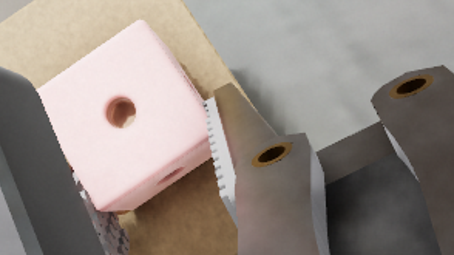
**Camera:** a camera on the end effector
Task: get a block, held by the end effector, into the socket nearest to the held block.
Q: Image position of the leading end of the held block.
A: [149, 126]
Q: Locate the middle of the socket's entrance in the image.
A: [139, 130]
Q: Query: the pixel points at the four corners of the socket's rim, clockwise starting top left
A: [59, 112], [159, 46], [224, 149], [119, 218]
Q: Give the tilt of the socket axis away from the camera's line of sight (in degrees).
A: 14 degrees
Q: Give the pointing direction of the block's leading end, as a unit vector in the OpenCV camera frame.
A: [0.21, 0.24, 0.95]
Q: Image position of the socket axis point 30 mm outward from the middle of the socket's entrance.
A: [106, 117]
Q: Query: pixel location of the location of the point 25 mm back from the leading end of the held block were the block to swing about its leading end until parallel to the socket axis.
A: [123, 115]
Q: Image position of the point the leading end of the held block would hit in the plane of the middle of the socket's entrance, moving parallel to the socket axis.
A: [149, 126]
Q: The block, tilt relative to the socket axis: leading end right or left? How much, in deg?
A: left, 1 degree
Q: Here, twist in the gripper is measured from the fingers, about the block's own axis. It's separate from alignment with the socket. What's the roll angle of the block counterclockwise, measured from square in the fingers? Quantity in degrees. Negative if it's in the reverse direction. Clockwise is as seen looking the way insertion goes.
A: 8
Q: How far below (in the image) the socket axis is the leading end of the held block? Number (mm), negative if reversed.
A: -0.9
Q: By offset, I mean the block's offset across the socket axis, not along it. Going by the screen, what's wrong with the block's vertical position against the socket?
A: It's high
